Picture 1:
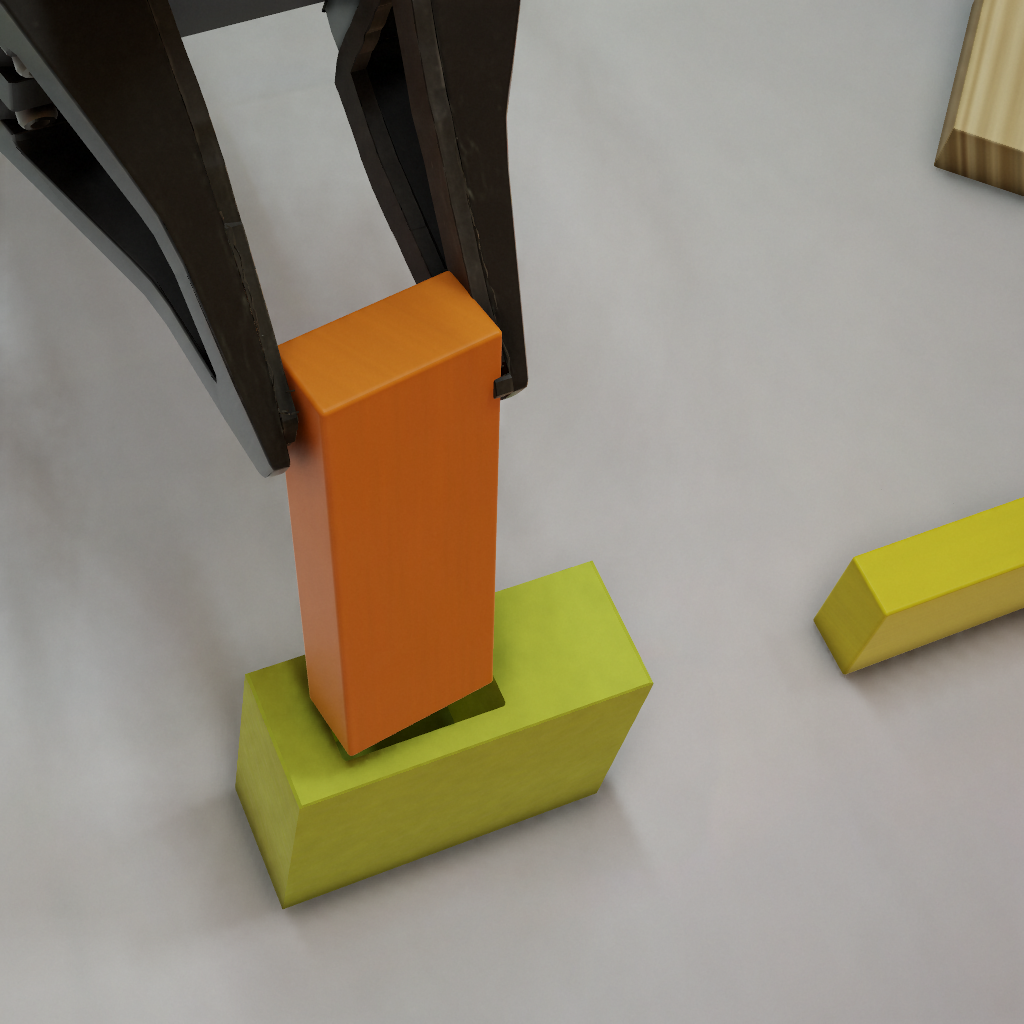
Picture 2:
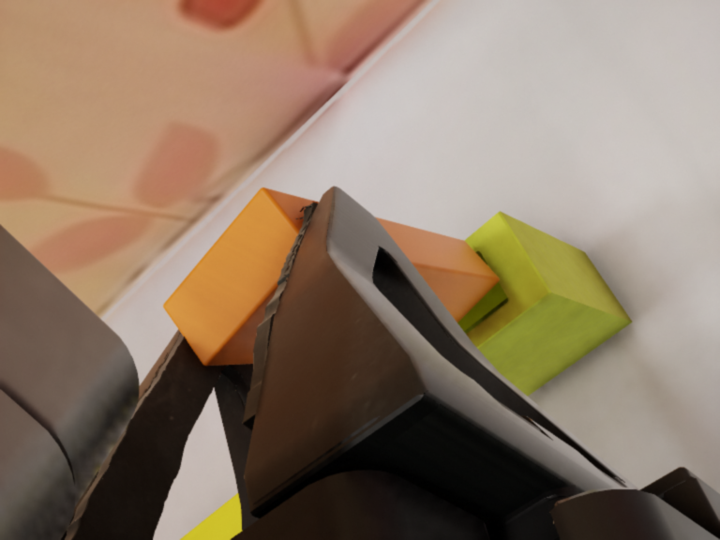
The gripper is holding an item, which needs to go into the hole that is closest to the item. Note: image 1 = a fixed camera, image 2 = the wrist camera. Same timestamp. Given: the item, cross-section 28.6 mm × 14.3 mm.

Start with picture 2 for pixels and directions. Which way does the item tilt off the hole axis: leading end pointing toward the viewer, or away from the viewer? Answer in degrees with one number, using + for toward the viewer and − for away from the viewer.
-10

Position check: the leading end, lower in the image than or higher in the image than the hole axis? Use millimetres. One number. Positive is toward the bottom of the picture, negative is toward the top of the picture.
-2

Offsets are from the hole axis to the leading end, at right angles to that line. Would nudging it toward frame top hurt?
Yes

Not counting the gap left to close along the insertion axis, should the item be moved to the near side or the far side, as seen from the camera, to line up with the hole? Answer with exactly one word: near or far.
far

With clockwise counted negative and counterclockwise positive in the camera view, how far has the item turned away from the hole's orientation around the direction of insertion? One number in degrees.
+8°

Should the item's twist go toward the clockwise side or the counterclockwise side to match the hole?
clockwise

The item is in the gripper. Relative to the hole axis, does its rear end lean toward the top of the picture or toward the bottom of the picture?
down

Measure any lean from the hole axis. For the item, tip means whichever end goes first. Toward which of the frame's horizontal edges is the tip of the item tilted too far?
Toward the top edge
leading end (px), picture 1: (401, 689)
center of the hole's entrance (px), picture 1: (408, 692)
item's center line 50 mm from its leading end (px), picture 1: (394, 512)
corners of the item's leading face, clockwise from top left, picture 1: (308, 697), (450, 624), (494, 682), (350, 758)
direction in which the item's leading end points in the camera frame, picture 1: [-0.02, 0.61, 0.79]
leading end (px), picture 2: (444, 298)
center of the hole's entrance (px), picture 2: (449, 310)
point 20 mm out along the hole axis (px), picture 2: (406, 298)
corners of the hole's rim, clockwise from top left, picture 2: (394, 318), (478, 249), (509, 300), (420, 369)
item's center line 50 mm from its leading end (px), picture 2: (347, 289)
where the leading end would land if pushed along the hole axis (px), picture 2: (454, 301)
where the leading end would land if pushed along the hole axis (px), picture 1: (398, 701)

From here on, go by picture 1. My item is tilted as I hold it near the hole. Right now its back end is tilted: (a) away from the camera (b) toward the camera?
a

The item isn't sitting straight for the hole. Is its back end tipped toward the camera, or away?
Away
